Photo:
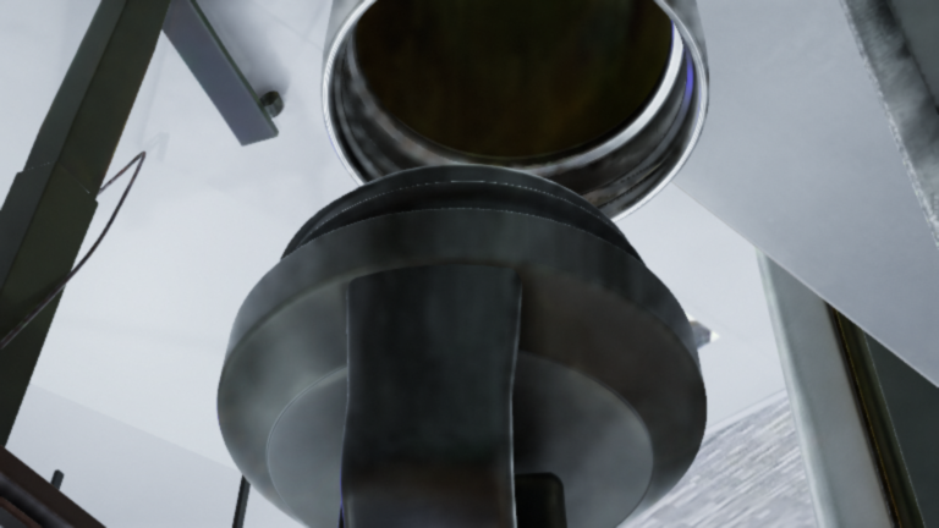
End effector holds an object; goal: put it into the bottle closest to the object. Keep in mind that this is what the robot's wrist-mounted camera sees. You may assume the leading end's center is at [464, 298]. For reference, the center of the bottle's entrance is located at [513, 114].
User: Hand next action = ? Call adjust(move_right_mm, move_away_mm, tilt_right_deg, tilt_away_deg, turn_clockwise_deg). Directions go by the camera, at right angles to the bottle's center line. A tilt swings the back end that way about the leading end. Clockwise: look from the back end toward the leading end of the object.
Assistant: adjust(8.6, -11.1, 0, 4, 0)
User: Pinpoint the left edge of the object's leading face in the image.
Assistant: [287, 297]
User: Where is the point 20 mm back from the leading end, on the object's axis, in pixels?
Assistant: [461, 387]
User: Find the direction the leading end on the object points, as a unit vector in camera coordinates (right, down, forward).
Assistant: [0.02, -0.69, 0.72]
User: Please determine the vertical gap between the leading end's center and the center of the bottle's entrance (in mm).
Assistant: 37.1
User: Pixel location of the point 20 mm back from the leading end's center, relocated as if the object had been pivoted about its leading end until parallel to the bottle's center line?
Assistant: [461, 392]
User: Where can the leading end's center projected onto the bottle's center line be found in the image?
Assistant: [515, 256]
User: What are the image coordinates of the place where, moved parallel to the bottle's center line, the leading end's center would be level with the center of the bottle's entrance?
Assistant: [468, 157]
